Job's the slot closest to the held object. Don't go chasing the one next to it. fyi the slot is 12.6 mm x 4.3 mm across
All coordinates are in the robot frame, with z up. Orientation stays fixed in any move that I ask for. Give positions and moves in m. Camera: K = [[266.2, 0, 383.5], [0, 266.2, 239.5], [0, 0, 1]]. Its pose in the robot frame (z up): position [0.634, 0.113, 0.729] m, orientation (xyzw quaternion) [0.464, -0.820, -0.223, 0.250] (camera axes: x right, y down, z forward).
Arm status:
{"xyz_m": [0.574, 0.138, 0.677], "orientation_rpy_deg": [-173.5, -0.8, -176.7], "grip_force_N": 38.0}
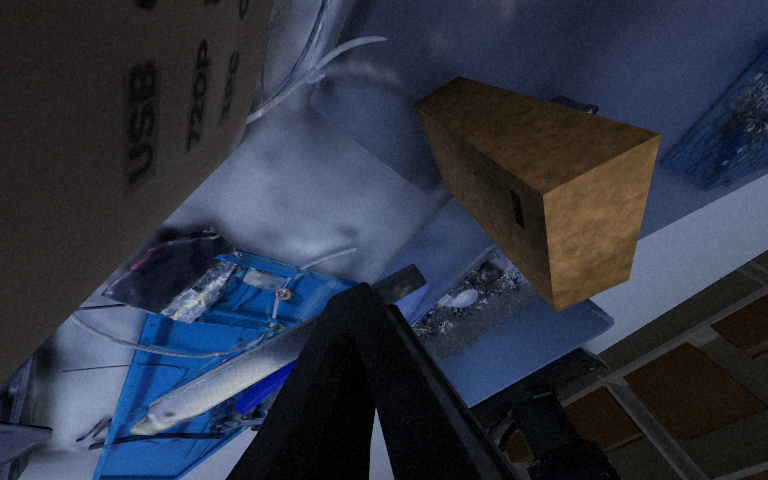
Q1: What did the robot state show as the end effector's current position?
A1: [0.574, 0.138, 0.677]

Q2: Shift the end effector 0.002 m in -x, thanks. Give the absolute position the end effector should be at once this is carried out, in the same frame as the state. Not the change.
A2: [0.572, 0.138, 0.677]
